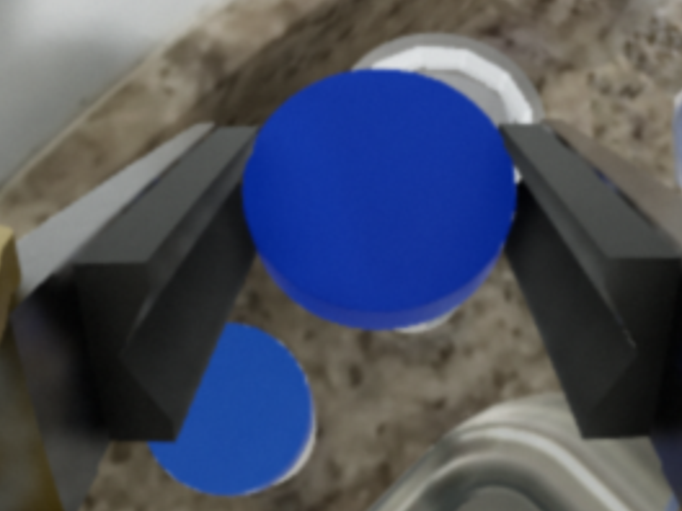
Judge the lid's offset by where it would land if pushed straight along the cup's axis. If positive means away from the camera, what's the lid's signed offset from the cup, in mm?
-25.1 mm

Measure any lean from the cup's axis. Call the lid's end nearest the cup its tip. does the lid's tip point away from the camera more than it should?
no

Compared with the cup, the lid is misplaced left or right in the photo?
Left
